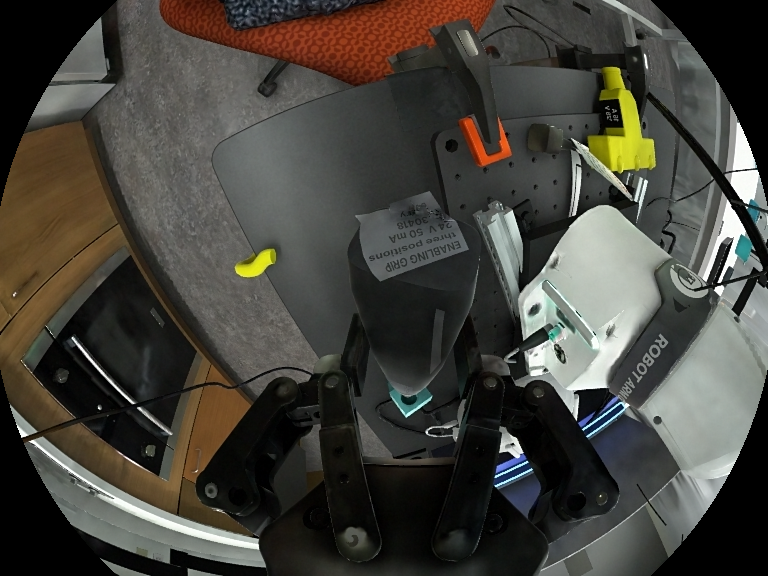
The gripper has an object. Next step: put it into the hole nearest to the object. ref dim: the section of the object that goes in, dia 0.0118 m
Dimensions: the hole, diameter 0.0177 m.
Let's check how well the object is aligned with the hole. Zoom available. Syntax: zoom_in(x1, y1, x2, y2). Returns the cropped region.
zoom_in(350, 350, 450, 450)
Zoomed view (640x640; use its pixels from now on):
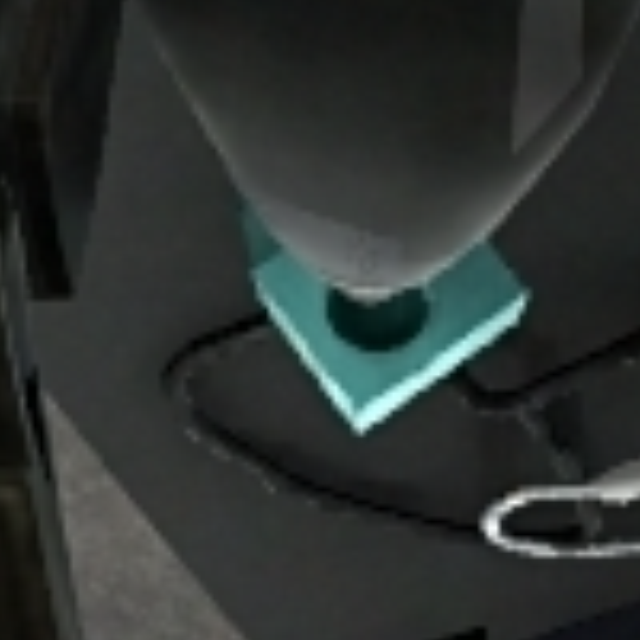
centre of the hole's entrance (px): (377, 300)
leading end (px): (368, 273)
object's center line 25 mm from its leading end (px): (371, 236)
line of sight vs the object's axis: 13°
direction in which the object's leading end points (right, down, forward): [0.06, 0.57, 0.82]
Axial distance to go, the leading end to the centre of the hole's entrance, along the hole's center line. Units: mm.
Hard to tell from nearly end-on: about 6 to 36 mm. A side view would help.
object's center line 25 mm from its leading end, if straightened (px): (368, 240)
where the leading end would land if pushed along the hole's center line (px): (368, 284)
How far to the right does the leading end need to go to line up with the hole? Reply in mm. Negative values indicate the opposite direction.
1
